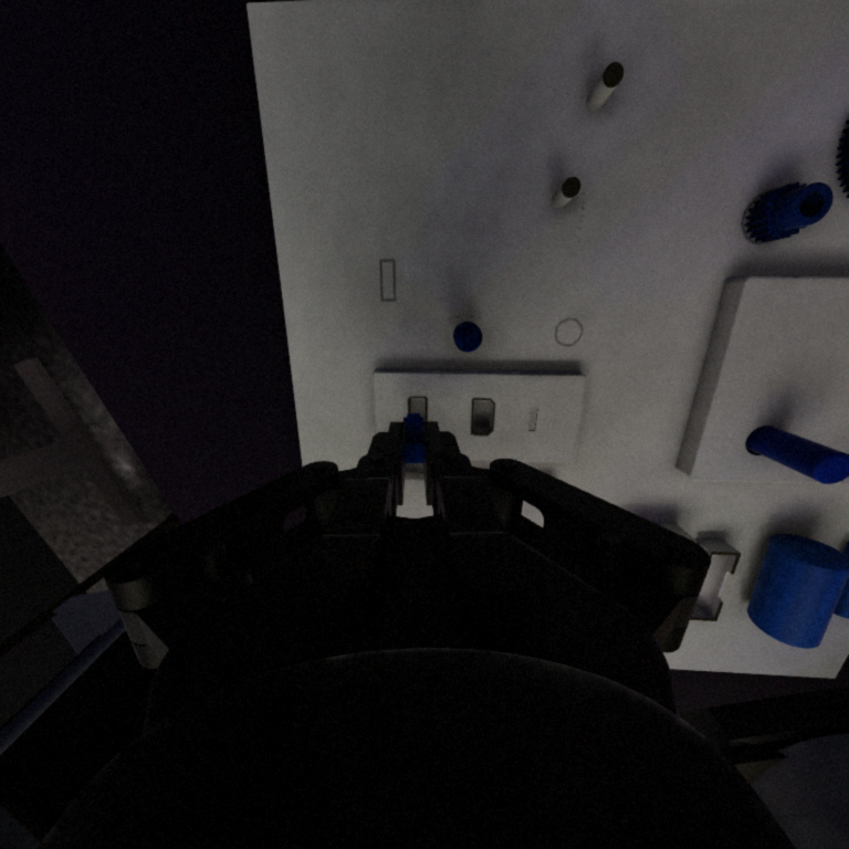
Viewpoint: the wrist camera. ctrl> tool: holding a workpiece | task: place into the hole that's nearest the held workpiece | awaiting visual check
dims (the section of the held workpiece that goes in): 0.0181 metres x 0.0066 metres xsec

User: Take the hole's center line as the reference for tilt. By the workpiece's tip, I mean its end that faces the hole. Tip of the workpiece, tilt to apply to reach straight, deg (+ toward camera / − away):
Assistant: -3°
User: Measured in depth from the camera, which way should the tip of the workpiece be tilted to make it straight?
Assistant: Away from the camera
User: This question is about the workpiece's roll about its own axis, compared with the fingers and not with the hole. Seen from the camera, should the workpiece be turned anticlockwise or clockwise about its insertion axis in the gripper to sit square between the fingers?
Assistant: Clockwise
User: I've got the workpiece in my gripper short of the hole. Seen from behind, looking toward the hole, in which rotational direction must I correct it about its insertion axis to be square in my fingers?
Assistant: Clockwise
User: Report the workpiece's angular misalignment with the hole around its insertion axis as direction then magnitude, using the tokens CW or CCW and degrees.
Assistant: CCW 3
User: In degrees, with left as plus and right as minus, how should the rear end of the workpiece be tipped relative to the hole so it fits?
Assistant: +6°
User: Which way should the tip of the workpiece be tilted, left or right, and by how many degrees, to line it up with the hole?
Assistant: Right, 6 degrees
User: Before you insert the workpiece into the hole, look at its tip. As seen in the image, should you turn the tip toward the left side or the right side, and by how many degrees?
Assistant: The right side, 6 degrees
